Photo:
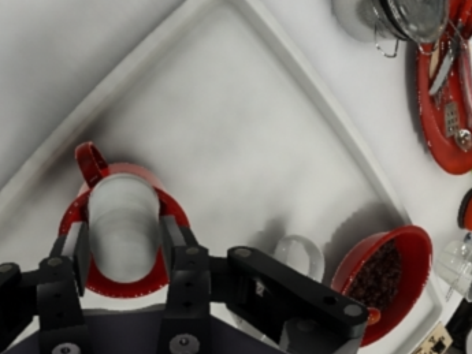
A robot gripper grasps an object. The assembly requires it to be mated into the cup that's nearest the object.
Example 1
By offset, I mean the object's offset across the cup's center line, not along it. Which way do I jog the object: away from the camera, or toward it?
away
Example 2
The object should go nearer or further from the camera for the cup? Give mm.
Further, 30 mm.
